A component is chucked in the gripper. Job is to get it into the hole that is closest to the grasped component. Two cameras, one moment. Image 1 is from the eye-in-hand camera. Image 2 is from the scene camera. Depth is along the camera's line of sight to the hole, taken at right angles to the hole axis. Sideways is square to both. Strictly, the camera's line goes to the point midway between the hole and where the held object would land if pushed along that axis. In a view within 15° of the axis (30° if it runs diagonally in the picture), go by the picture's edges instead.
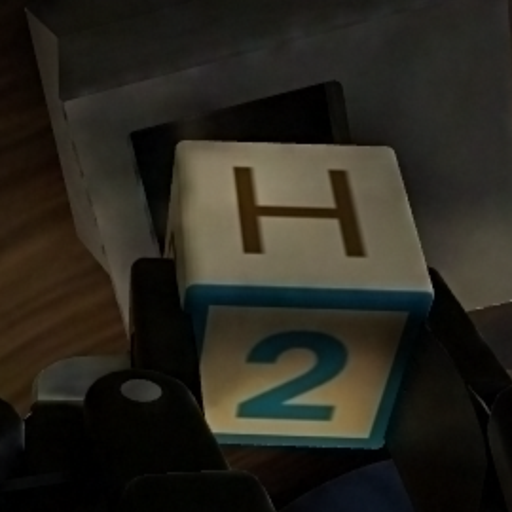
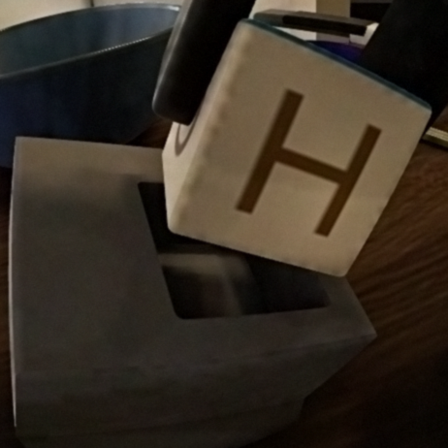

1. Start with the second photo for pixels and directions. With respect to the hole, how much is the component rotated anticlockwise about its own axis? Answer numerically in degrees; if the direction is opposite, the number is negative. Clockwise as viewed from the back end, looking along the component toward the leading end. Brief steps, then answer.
Across its leading end, its midline runs from (162, 188) to (315, 233)
Matched to the hole, that would run from (166, 200) to (305, 221)
So it's rolled about 16° clockwise
=> -16
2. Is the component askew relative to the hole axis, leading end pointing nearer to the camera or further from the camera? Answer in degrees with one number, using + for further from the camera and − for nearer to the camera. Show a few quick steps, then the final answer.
If it were straight, the component would be seen about 55° from end-on
It's seen about 69° from end-on
Its back end leans 69 - 55 = 14° further from the camera, so its leading end points nearer to the camera
=> -14
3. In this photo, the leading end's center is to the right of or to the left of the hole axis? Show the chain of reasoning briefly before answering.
Leading end at (244, 212), hole at (233, 242)
Gap along the axis ≈ 8.1 mm
Pushed straight in, it lands at (226, 243)
Its miss has a component of 5.9 px to the left
Scale that way ≈ 5.25 px/mm
Offset = 5.9 / 5.25 = 1.1 mm
=> Left
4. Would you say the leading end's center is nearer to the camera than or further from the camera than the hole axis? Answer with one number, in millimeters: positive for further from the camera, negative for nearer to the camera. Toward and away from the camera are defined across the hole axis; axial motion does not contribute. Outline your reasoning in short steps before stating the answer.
The second photo: leading end at (244, 212), hole at (233, 242)
The first photo: leading end at (269, 223), hole at (251, 202)
Let g be the gap along the axis, d the offset away from the second photo's camera, and s the offset to the right in the second photo
s ≈ -1.1 mm
In the second photo it looks 5.6 mm out along the axis: 0.78 g + 0.63 d + 0.01 s = 5.6
In the first photo it looks 1.6 mm across the axis (right is positive): -0.73 d - 0.69 s = 1.6
Solving: g = 8.1 mm, d = -1.2 mm
=> -1.2
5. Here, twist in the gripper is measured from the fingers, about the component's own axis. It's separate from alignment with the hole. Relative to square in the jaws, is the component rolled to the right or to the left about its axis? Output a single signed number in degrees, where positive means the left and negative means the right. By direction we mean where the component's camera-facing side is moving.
0
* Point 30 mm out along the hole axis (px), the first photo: (284, 301)
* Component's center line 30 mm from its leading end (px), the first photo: (291, 373)
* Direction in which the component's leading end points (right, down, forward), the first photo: [0.03, -0.71, 0.70]
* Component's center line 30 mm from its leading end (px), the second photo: (312, 52)
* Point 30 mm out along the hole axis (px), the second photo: (307, 108)
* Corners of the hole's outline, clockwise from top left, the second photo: (136, 181), (269, 191), (334, 306), (176, 320)
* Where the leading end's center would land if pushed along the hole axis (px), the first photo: (261, 199)
